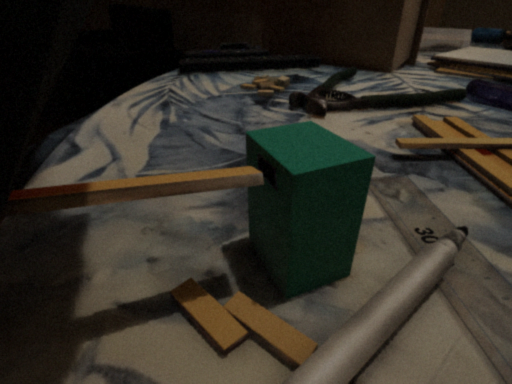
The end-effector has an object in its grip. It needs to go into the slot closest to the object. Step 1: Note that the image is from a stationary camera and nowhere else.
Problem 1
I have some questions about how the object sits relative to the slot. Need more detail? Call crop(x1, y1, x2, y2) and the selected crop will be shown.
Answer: crop(150, 70, 320, 240)
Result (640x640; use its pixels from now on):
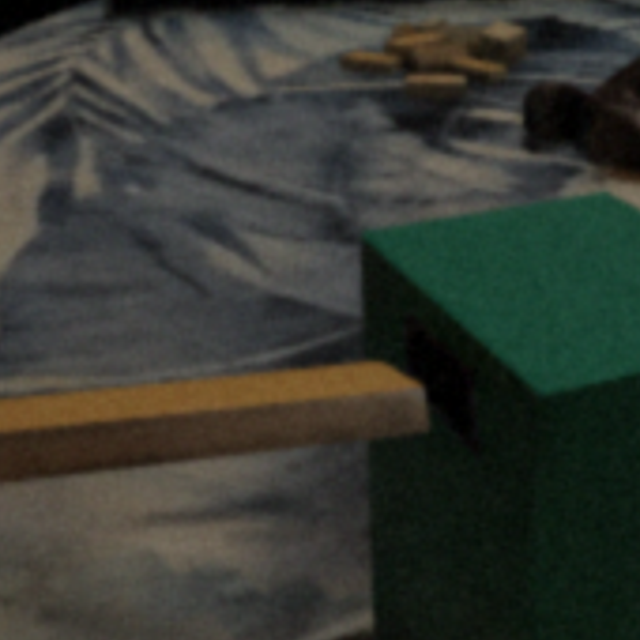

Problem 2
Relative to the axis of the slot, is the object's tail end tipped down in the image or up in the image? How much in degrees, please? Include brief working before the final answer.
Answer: Leading end at [405, 394]
30 mm back along its center line: [68, 432]
If it were straight, that would be at [73, 466]
The difference has a component of 34.3 px up in the image
At about 12.14 px/mm, that's 34.3 / 12.14 = 2.8 mm
Its tail end leans asin(2.8 / 30) = 5° that way, so its leading end points down in the image
=> Up, 5 degrees

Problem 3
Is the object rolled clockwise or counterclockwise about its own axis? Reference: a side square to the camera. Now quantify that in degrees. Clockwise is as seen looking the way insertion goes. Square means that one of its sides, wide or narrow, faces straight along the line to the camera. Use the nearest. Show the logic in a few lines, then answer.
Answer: Across its leading end, its midline runs from [405, 372] to [405, 415]
Square to the camera, that would run from [402, 372] to [407, 416]
So it's rolled about 16° clockwise
=> Clockwise, 16 degrees

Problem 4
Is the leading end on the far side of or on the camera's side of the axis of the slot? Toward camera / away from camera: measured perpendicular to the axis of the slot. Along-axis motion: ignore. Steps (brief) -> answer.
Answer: Leading end at [405, 394], slot at [441, 380]
Gap along the axis ≈ 4.5 mm
Pushed straight in, it lands at [449, 384]
Its miss has a component of 7.1 px towards the camera
Scale that way ≈ 4.04 px/mm
Offset = 7.1 / 4.04 = 1.8 mm
=> Camera's side

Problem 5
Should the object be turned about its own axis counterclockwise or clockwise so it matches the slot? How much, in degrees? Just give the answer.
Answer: Clockwise, 12 degrees
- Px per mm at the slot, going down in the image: 10.6
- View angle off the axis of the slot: 68 degrees
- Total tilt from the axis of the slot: 6 degrees
